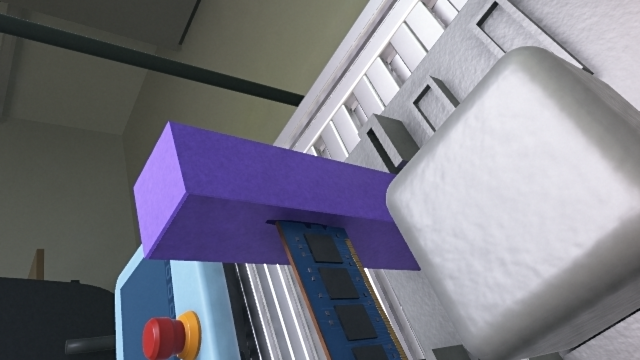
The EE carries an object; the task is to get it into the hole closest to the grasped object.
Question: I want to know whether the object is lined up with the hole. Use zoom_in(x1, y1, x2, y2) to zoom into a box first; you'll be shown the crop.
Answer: zoom_in(200, 140, 420, 360)
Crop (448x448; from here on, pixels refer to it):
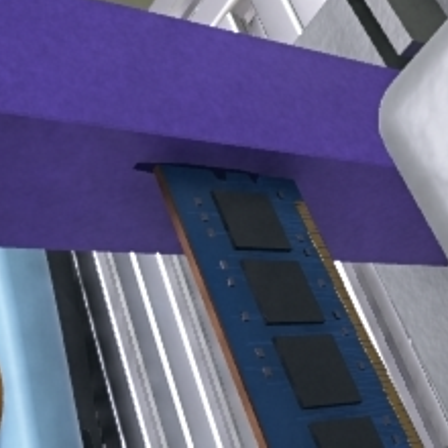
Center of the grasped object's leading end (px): [227, 174]
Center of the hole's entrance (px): [209, 174]
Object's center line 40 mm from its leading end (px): [321, 388]
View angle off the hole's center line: 58 degrees
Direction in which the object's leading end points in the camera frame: [-0.35, -0.73, 0.59]
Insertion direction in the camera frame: [-0.35, -0.73, 0.59]
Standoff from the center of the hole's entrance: 1.4 mm
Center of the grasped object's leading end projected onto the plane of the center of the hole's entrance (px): [224, 168]
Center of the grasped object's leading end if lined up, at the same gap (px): [212, 180]
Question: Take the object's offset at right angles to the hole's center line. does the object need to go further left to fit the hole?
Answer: yes
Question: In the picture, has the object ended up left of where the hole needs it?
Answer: No
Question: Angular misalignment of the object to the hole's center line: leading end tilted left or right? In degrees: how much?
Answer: Left, 1 degree
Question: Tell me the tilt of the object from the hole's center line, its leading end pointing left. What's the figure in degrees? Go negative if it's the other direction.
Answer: 1
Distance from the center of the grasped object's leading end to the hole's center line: 2.8 mm
